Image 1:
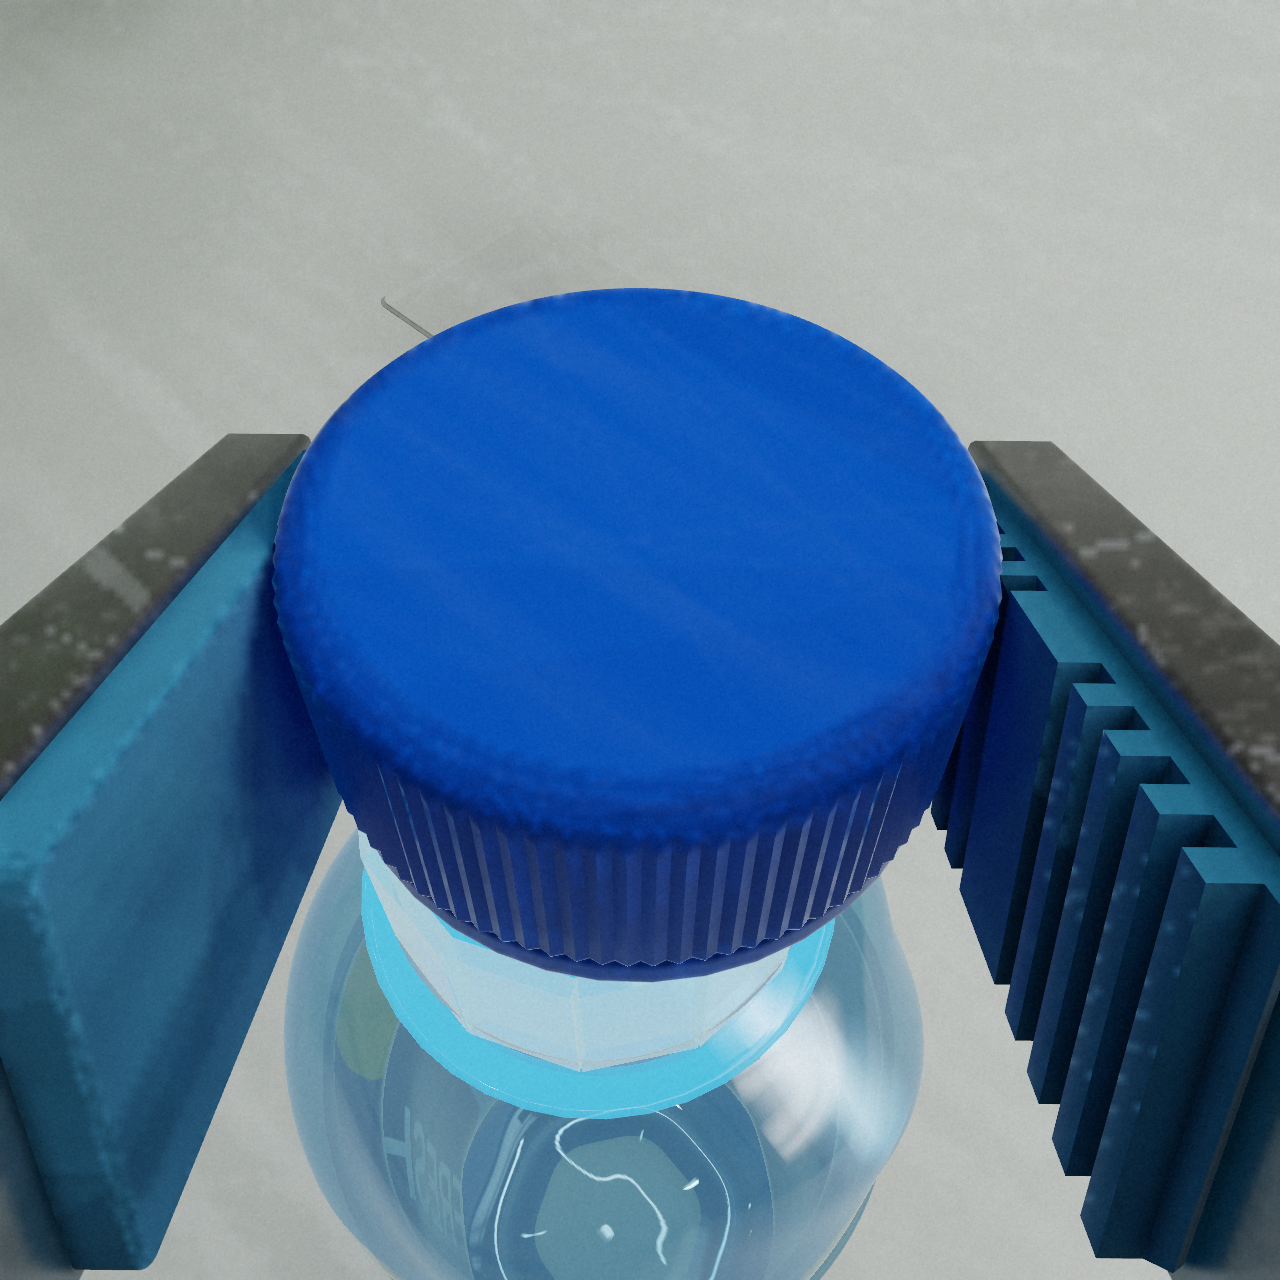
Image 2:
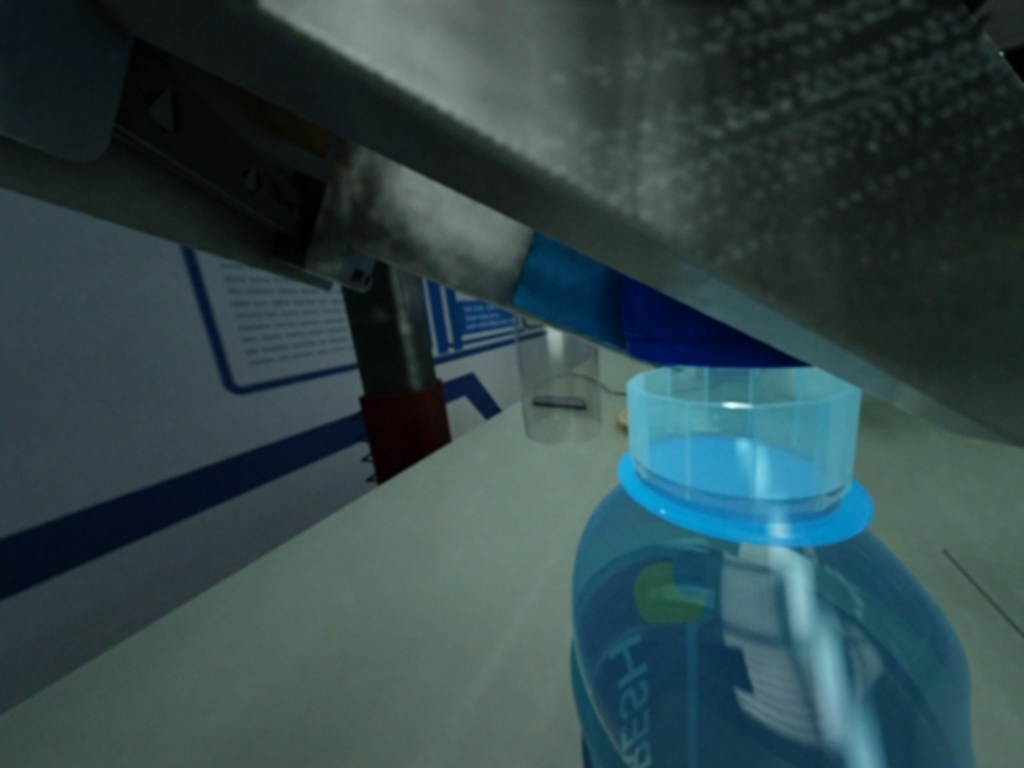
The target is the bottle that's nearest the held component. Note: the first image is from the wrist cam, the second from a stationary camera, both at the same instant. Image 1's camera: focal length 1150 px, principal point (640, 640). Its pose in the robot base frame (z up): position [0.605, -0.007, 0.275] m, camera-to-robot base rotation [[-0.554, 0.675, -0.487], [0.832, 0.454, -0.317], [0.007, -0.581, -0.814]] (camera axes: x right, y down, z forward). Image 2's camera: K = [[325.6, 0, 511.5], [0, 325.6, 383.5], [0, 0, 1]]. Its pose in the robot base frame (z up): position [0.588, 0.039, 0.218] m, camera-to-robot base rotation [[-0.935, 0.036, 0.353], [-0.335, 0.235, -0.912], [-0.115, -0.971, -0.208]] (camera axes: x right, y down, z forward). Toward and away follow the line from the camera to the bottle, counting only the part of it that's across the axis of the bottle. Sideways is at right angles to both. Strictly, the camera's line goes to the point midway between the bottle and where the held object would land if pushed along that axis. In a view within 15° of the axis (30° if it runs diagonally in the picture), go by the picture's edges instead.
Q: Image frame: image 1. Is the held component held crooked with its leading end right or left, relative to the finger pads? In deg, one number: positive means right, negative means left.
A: 0

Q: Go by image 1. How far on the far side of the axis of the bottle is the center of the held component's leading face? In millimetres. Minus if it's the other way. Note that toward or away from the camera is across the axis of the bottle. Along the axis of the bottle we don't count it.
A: 1

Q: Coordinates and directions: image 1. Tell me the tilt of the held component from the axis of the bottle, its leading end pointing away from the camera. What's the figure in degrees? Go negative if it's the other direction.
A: -1
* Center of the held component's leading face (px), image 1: (637, 702)
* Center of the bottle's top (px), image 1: (594, 757)
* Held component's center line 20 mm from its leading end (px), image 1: (637, 504)
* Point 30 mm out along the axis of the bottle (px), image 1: (580, 472)
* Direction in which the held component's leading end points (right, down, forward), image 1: [0.00, 0.60, 0.80]
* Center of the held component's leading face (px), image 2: (745, 349)
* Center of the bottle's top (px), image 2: (725, 379)
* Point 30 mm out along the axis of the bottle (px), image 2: (729, 211)
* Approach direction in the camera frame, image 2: [0.12, 0.97, 0.21]
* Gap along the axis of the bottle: 6 mm
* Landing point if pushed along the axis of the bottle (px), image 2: (744, 381)
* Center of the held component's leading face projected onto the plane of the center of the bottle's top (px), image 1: (636, 746)

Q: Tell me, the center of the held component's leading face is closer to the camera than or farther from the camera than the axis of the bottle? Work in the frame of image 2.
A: Closer

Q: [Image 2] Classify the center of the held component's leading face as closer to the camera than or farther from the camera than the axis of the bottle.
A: Closer
